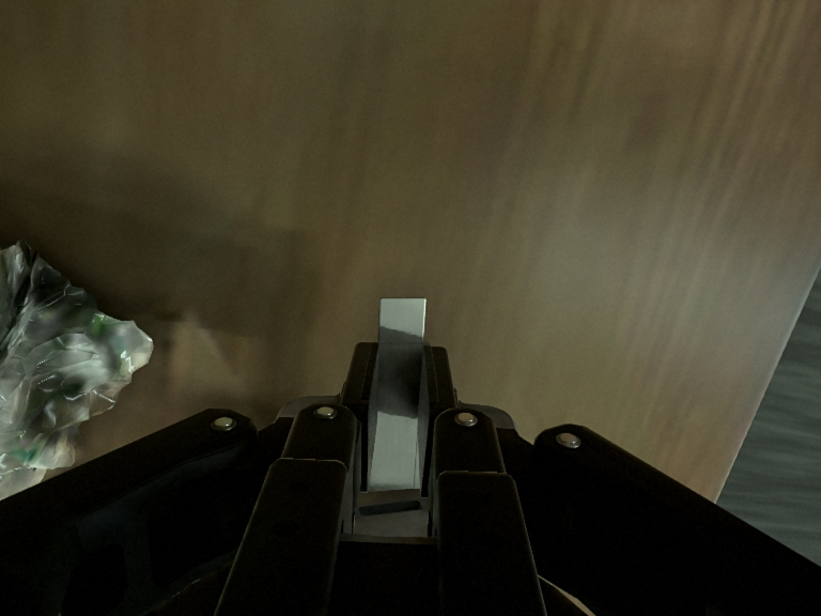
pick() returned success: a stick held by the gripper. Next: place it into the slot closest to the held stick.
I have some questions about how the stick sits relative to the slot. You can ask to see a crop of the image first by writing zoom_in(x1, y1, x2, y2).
zoom_in(290, 320, 550, 580)
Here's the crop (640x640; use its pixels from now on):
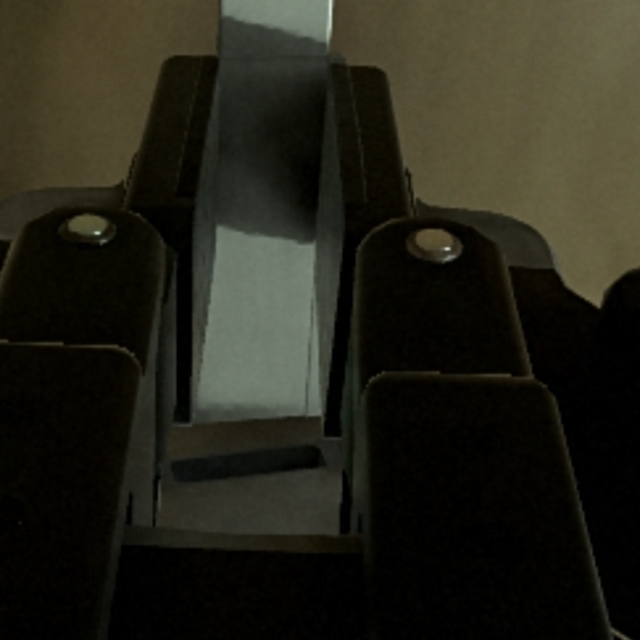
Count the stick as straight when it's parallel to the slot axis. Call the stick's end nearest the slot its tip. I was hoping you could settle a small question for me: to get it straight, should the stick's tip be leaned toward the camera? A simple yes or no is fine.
No
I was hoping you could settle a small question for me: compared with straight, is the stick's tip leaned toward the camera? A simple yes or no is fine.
Yes
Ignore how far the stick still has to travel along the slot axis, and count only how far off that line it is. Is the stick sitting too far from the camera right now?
Yes
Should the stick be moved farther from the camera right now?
No
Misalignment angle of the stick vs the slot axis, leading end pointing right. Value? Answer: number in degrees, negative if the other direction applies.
0
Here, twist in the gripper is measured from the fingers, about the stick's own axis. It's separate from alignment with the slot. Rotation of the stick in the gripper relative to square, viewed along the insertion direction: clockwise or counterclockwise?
Counterclockwise
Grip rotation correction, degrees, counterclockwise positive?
-13°
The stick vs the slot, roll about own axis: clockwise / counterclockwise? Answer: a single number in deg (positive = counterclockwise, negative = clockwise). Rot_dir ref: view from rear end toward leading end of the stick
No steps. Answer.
-2
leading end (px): [254, 415]
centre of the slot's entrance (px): [248, 464]
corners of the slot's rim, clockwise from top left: [169, 461], [318, 443], [327, 466], [175, 485]
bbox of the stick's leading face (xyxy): [186, 405, 321, 426]
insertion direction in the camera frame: [-0.05, 0.95, 0.32]
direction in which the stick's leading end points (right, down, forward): [-0.06, 0.96, 0.27]
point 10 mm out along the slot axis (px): [252, 387]
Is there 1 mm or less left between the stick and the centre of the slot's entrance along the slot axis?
no
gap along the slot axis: 3 mm
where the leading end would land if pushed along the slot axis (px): [253, 439]
